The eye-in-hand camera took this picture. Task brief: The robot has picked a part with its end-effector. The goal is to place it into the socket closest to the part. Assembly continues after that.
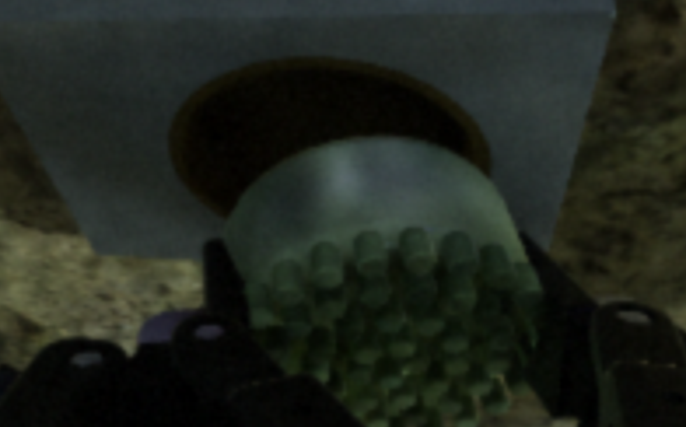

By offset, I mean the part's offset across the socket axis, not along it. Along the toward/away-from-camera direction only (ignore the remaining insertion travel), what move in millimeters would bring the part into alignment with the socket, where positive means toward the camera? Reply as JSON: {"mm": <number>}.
{"mm": 12.5}
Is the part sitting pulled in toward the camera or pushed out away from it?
Pushed out away from the camera, 12.5 mm.
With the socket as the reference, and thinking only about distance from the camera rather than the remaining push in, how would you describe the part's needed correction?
Closer to the camera
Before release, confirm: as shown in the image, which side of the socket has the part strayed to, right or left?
Right
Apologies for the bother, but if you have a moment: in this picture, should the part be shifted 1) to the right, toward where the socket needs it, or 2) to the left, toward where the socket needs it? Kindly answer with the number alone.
2
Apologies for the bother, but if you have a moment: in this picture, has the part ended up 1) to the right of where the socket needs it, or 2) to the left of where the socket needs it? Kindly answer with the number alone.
1
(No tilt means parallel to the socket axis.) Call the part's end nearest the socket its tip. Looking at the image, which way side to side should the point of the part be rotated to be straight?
Right
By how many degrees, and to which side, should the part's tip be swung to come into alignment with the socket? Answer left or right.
12 degrees, right
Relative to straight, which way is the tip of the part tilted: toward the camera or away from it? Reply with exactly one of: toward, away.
away
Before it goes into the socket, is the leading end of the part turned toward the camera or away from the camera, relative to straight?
away
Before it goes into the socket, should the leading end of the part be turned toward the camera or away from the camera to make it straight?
toward
